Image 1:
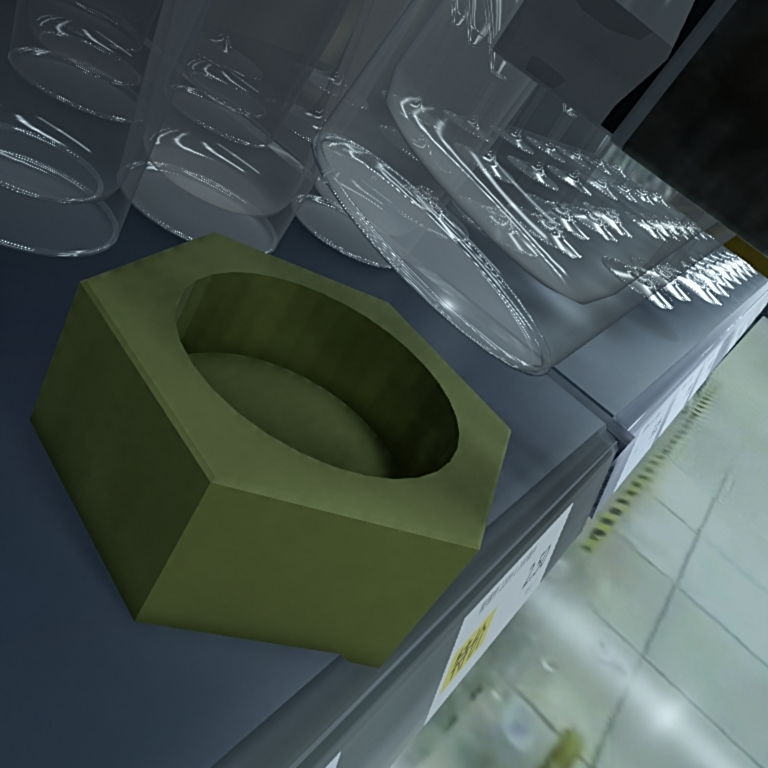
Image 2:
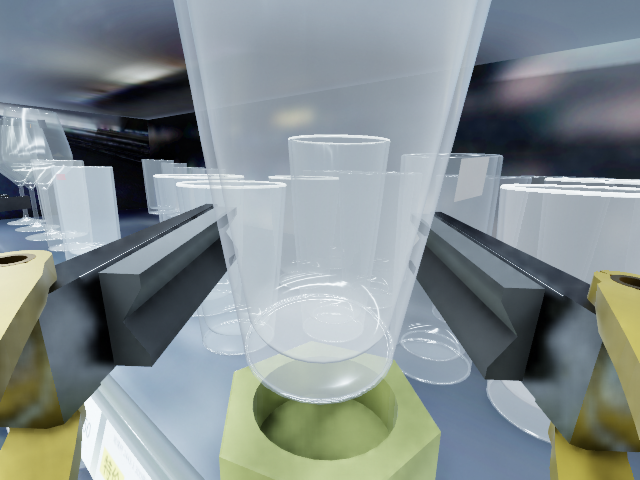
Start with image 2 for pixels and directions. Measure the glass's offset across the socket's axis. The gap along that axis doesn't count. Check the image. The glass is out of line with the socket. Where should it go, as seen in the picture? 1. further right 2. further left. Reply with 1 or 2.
1
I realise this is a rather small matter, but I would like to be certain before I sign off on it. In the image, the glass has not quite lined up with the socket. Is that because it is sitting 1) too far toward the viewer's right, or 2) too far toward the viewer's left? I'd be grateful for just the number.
2
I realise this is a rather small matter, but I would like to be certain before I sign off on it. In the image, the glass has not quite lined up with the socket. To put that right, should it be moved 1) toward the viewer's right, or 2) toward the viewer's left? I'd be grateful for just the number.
1
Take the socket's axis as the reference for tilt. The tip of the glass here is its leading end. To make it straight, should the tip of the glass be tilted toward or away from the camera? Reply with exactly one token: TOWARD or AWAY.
TOWARD
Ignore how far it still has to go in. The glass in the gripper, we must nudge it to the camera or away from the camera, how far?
Away from the camera, 6.1 mm.
